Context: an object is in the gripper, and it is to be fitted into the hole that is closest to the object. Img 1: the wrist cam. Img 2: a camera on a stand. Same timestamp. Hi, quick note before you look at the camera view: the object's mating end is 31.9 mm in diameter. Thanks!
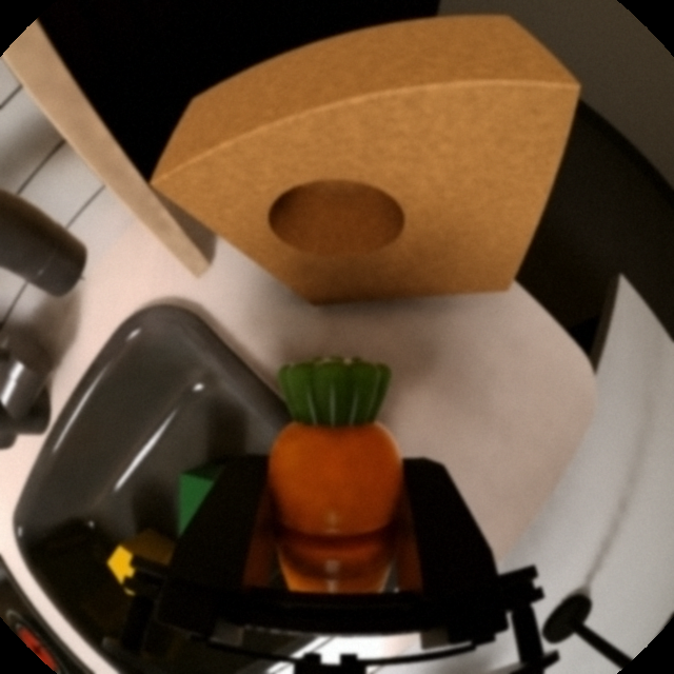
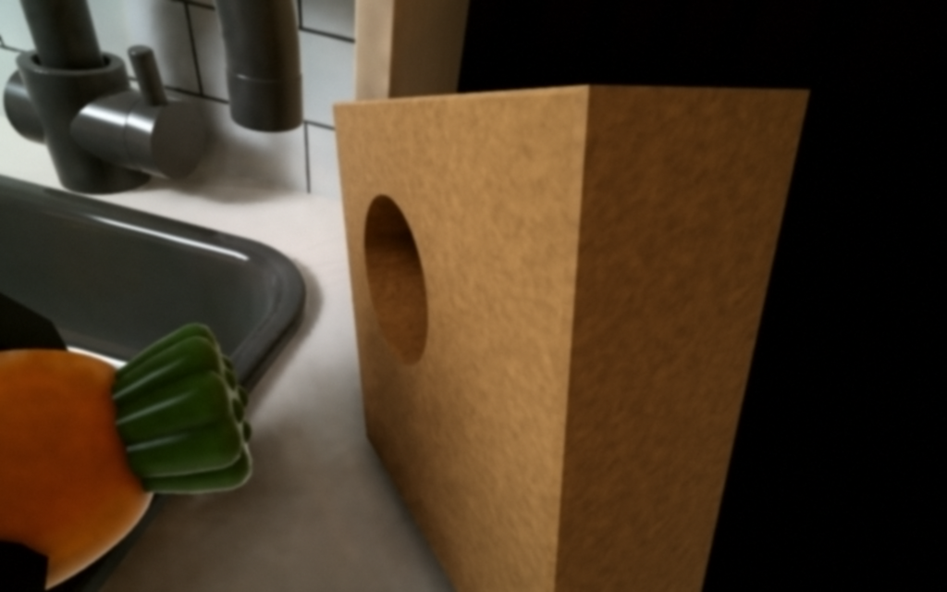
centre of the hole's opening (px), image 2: [392, 282]
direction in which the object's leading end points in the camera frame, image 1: [-0.01, -0.99, 0.16]
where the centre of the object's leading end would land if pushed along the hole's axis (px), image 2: [386, 359]
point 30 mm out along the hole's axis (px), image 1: [332, 347]
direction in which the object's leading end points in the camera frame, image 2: [0.87, -0.26, 0.43]
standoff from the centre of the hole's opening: 27.8 mm
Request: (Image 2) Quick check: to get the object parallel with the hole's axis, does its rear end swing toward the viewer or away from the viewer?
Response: toward
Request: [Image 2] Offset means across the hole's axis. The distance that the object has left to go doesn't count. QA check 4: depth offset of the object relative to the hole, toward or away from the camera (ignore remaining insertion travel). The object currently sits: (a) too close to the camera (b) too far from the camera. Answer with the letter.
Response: b
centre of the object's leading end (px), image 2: [247, 394]
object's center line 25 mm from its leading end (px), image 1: [335, 444]
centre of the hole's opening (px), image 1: [336, 224]
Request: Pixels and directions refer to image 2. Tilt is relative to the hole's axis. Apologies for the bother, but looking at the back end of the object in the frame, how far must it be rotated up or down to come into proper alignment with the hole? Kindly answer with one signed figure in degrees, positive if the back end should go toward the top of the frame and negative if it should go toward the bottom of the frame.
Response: +4°
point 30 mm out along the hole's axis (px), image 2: [217, 313]
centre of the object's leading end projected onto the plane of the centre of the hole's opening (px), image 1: [337, 263]
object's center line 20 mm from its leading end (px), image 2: [124, 434]
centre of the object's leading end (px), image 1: [334, 354]
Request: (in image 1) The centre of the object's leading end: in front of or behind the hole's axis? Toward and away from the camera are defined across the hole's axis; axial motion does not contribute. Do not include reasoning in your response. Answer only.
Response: behind
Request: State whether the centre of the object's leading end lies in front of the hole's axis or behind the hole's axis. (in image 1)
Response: behind
